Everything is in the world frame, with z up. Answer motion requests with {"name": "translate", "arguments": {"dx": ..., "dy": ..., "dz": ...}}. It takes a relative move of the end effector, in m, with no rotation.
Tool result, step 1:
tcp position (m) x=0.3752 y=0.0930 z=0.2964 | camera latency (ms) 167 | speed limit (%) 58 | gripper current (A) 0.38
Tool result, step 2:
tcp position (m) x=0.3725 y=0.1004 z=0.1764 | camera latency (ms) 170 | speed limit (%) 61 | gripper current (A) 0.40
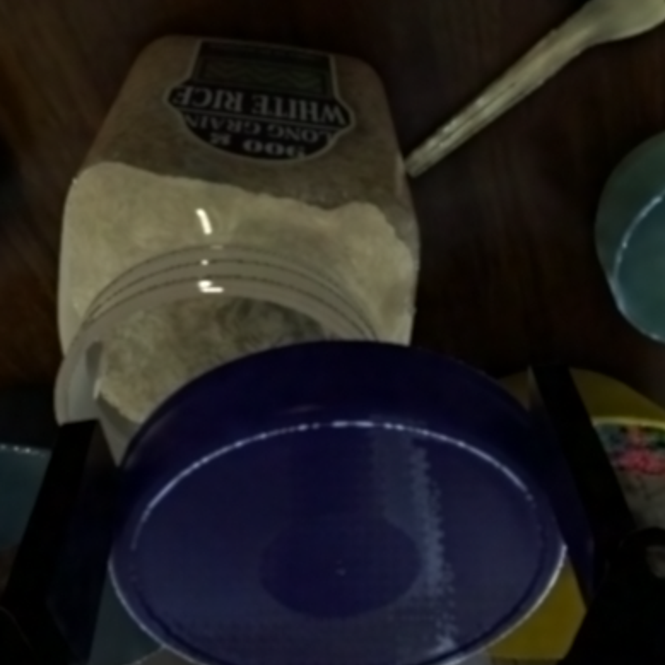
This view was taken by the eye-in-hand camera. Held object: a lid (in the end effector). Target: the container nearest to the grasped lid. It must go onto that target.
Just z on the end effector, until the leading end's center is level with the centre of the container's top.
{"name": "translate", "arguments": {"dx": 0.0000, "dy": 0.0000, "dz": -0.0320}}

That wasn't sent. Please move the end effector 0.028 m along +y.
{"name": "translate", "arguments": {"dx": 0.0000, "dy": 0.0280, "dz": 0.0000}}

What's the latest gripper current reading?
0.40 A

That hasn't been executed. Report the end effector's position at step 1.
x=0.3752 y=0.0930 z=0.2964
